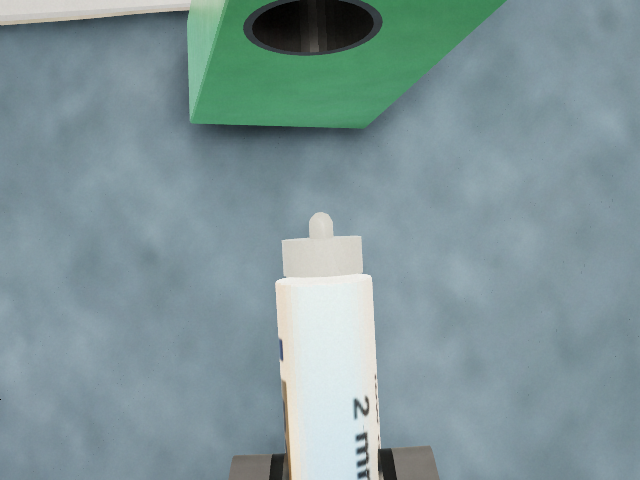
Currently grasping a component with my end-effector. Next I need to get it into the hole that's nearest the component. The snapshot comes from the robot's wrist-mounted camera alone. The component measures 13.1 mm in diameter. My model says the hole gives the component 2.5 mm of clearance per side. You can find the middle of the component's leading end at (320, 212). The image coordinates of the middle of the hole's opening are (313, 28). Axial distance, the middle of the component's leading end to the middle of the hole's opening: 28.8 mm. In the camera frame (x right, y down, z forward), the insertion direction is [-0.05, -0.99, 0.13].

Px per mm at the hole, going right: 6.7
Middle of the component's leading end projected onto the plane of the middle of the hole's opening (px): (309, 11)
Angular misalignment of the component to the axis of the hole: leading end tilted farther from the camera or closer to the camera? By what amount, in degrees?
Closer, 10 degrees
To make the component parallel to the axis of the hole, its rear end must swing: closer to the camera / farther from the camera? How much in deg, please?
Closer, 10 degrees
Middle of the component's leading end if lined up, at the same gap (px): (323, 218)
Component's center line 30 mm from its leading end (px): (331, 430)
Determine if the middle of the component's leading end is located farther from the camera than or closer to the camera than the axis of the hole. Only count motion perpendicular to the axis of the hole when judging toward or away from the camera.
Closer
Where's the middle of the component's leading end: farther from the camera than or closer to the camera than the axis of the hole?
Closer
